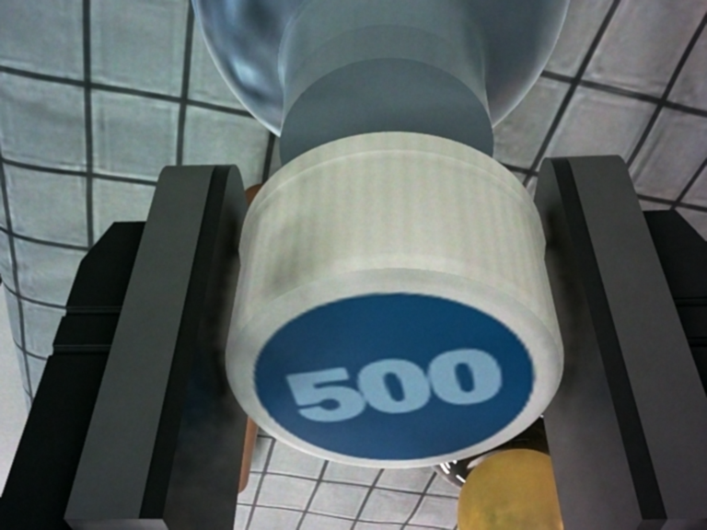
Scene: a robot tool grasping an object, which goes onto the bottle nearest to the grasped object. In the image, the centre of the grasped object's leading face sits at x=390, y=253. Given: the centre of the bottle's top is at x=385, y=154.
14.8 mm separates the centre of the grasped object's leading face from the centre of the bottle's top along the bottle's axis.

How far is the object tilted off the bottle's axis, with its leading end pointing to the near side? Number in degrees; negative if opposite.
1
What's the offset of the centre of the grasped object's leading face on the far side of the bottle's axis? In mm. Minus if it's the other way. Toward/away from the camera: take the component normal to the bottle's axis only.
2.0
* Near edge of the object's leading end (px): x=386, y=130
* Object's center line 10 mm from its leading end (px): x=392, y=326
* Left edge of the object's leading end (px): x=243, y=257
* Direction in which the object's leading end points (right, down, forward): [0.02, -0.71, 0.71]
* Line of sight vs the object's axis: 44°
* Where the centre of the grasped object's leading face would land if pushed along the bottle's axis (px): x=387, y=167
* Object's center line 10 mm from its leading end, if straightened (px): x=393, y=325
